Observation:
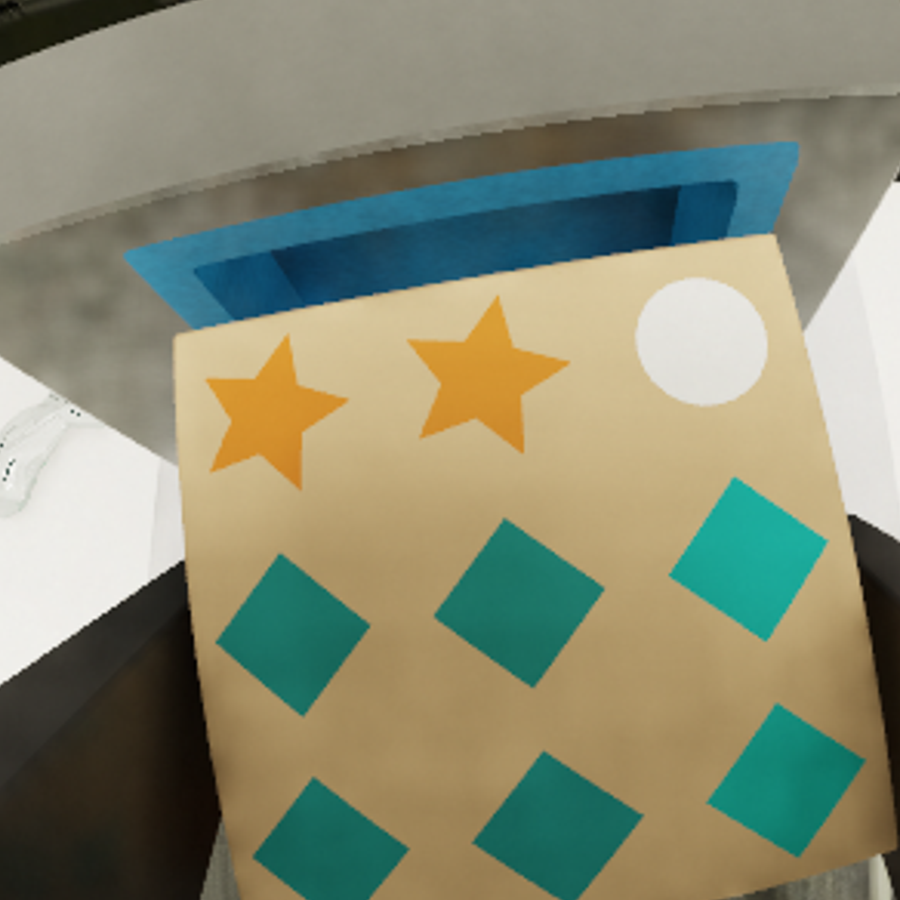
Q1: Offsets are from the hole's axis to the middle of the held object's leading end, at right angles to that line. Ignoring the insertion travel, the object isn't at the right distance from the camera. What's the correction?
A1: Move it farther from the camera.

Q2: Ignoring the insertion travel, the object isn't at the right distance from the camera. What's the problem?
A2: It's too close to the camera.

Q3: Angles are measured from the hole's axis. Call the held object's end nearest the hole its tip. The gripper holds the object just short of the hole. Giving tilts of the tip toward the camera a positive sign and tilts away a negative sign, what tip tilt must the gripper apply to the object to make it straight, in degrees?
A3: -5°

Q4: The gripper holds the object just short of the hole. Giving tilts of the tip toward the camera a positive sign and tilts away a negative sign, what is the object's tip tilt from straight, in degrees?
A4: +5°
